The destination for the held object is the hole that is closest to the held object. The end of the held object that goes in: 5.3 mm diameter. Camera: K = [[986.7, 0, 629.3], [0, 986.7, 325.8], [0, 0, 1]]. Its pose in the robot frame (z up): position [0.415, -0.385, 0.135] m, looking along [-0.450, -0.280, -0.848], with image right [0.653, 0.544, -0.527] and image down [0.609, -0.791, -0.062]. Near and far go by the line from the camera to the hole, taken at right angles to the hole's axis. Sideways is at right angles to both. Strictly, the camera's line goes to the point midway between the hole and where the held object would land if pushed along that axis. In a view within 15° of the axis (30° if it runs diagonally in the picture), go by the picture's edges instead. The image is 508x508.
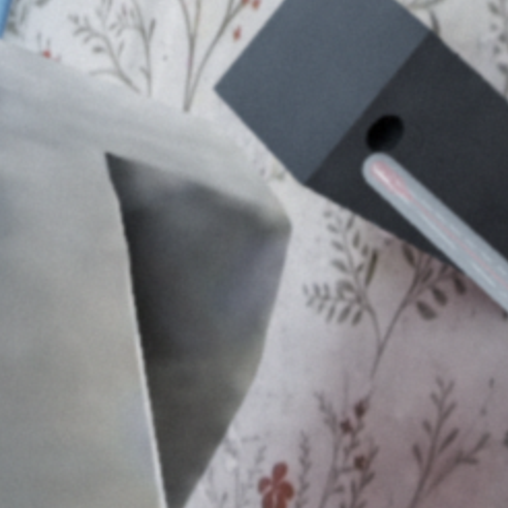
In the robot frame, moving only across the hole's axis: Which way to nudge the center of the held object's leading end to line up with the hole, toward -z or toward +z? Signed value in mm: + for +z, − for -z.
-3

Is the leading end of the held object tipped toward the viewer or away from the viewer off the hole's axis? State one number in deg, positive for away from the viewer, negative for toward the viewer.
-4

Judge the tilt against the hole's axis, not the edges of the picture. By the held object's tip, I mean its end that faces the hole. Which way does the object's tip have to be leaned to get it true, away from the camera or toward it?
Away

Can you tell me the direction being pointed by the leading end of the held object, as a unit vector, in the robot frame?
[-1.00, -0.01, 0.08]

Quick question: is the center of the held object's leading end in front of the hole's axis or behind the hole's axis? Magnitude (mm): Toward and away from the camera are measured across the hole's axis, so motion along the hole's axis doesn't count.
2 mm in front

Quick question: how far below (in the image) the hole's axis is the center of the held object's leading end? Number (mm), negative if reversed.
5

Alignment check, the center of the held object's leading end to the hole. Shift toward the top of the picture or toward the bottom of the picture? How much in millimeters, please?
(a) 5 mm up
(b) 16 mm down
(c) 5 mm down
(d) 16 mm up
a

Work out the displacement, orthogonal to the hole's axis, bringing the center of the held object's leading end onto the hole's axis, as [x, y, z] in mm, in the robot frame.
[0.0, 3.8, -3.2]

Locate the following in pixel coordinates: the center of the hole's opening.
(385, 134)

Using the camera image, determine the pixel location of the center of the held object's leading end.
(370, 161)

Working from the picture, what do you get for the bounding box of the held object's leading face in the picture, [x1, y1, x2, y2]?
[357, 148, 382, 174]

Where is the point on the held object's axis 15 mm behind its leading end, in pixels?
(429, 215)

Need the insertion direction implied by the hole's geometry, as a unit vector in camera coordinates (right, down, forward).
[-0.65, -0.61, 0.45]

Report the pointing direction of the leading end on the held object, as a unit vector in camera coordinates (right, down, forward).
[-0.70, -0.60, 0.39]

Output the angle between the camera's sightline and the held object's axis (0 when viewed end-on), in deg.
50

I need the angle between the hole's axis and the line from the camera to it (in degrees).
46

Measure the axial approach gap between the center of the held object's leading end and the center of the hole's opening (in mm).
3

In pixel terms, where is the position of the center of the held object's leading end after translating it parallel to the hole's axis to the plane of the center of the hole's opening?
(358, 149)
